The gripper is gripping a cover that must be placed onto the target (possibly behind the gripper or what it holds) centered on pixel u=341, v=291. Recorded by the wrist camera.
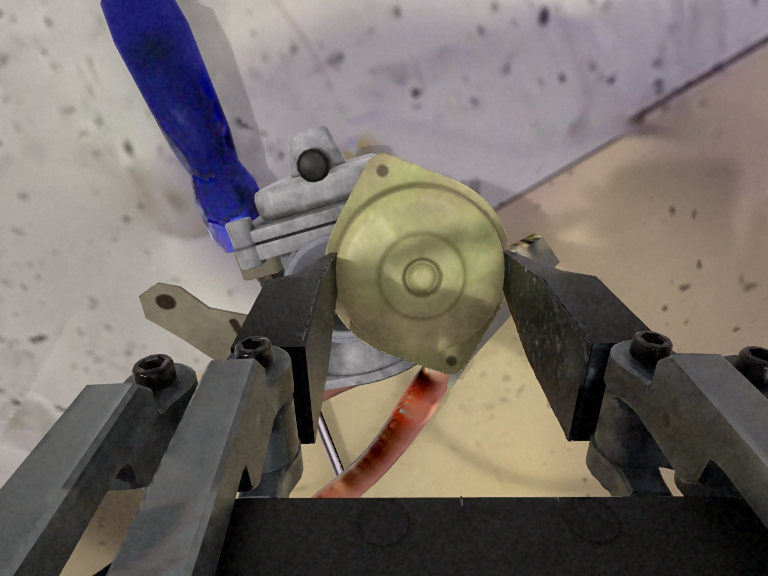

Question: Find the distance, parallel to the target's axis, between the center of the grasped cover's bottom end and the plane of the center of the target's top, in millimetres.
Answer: 5.9 mm

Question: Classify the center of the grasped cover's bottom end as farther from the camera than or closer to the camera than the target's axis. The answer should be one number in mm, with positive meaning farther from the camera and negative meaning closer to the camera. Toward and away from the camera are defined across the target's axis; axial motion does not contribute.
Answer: -7.1

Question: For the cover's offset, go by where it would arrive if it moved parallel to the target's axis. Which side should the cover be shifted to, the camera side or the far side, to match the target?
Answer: The far side, 7.1 mm.

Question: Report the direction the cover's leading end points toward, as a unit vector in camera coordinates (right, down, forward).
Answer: [-0.02, -0.22, 0.98]

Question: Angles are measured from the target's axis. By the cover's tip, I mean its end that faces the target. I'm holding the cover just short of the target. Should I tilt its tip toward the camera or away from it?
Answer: Toward the camera.

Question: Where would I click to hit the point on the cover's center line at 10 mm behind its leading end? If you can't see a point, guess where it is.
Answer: (421, 276)

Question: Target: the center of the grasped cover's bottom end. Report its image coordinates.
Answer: (418, 269)

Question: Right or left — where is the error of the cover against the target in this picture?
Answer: Right

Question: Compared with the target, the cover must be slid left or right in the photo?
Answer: Left
